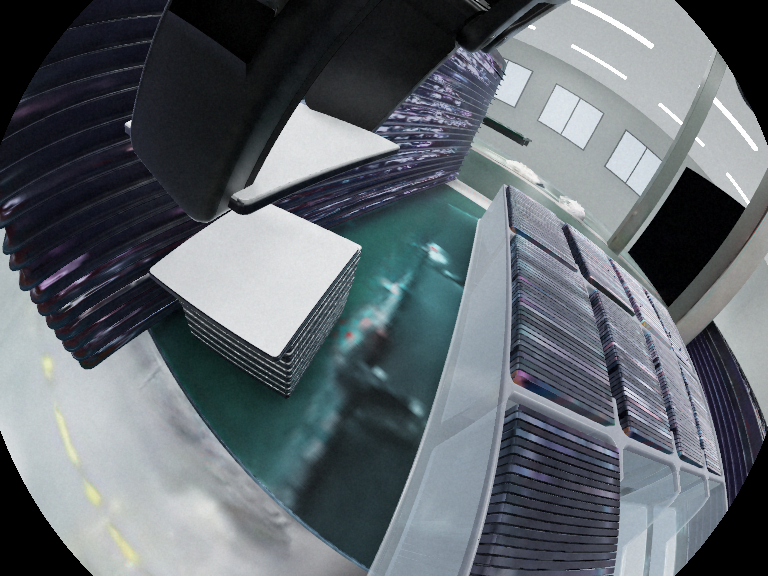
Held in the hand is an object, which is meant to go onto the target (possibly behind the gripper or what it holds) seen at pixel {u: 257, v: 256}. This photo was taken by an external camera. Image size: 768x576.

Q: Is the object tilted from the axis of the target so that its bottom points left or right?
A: left

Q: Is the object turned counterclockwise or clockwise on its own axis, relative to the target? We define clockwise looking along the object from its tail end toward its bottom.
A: clockwise

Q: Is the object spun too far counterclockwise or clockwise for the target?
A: Clockwise

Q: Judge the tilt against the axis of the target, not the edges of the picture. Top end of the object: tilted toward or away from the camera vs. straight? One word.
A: toward

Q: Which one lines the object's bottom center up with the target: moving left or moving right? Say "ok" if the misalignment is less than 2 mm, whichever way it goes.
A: ok

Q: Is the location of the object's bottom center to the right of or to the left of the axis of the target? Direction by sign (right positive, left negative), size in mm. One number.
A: -1

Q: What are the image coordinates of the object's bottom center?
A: (263, 132)

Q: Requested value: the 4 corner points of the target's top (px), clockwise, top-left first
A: (145, 270), (251, 197), (361, 247), (277, 361)

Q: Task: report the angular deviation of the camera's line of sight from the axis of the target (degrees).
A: 49°

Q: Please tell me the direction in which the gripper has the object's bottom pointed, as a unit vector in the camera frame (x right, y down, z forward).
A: [-0.35, 0.65, 0.67]

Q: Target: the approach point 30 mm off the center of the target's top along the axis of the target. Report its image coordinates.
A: (265, 154)

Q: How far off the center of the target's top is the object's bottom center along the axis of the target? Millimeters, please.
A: 35 mm

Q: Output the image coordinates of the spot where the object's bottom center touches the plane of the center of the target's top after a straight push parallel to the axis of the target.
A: (254, 255)

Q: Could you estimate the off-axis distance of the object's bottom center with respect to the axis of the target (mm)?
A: 1 mm
